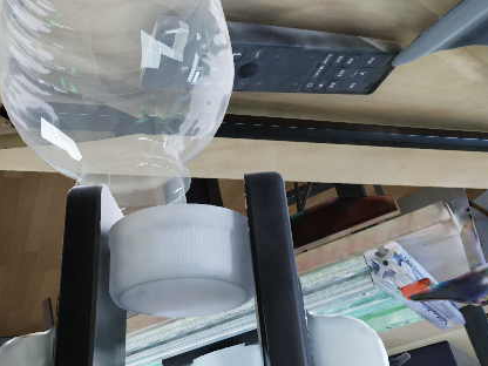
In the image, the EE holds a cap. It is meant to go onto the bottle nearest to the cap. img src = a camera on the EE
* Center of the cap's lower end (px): (182, 236)
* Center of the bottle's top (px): (133, 192)
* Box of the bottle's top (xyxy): [73, 160, 191, 219]
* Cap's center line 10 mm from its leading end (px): (184, 287)
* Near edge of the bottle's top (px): (127, 161)
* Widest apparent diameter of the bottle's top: 118 px
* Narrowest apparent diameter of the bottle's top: 58 px
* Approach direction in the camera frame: [-0.16, -0.84, 0.52]
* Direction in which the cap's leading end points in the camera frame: [-0.03, -0.86, 0.51]
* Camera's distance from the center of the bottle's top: 13.4 cm
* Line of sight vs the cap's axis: 67 degrees
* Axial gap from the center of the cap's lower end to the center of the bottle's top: 0.0205 m
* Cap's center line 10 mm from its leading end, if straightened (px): (191, 286)
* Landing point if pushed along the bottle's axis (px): (167, 147)
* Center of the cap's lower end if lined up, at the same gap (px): (143, 275)
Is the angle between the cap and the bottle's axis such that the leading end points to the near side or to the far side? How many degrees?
1 degree to the near side
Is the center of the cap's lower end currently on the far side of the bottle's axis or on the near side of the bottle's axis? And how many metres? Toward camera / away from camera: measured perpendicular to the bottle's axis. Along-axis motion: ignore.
0.0170 m to the near side
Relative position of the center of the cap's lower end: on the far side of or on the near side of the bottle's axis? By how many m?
0.0170 m to the near side
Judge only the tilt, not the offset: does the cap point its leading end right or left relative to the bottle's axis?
Right
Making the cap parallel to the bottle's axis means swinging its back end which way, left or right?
Right
